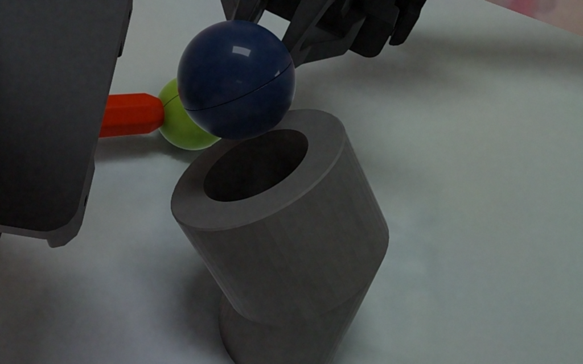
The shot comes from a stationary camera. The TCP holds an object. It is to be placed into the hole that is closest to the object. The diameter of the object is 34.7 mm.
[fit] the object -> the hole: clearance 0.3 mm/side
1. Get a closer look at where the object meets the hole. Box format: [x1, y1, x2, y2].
[140, 0, 390, 250]
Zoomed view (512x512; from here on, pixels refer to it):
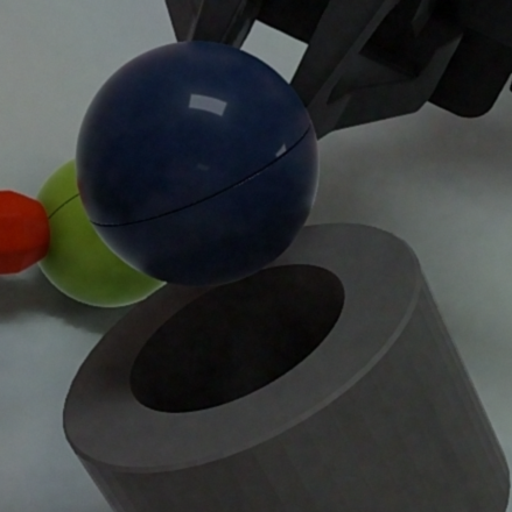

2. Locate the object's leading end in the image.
(246, 269)

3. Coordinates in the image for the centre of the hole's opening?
(235, 334)

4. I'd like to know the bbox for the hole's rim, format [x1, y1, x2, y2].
[130, 264, 344, 412]

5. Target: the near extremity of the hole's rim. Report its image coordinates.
(262, 387)

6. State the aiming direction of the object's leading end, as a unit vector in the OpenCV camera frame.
[0.37, 0.83, 0.41]

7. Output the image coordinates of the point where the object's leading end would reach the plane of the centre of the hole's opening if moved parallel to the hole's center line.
(267, 310)

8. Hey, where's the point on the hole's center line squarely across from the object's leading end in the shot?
(213, 294)

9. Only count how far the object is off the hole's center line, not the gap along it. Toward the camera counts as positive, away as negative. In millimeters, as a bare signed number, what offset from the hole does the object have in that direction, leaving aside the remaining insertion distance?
-2.2

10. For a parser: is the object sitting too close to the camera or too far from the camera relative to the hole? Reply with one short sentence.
It is too far from the camera.

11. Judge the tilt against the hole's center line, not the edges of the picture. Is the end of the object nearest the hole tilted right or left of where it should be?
left

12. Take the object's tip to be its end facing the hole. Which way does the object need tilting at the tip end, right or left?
Right

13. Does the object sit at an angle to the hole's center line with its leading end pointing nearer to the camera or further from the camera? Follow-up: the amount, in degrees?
Nearer, 6.1°
